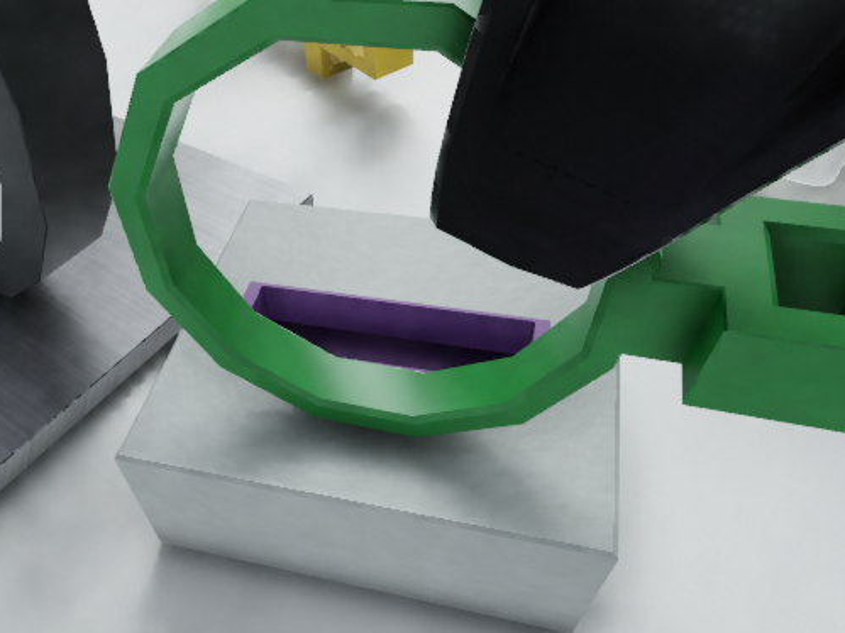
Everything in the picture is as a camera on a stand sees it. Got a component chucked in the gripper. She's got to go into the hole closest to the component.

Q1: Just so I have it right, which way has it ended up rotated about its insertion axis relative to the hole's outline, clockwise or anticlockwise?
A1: Clockwise

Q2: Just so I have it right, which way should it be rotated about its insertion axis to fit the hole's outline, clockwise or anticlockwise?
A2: Anticlockwise

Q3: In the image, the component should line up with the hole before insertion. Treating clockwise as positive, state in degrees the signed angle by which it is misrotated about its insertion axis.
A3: +2°

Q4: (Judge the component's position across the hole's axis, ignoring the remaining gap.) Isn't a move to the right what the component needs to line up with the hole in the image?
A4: Yes

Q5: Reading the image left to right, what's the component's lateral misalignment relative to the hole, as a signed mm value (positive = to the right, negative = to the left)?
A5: -2.4 mm

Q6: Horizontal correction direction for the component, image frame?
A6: right

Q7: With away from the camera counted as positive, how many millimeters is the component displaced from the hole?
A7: -21.2 mm
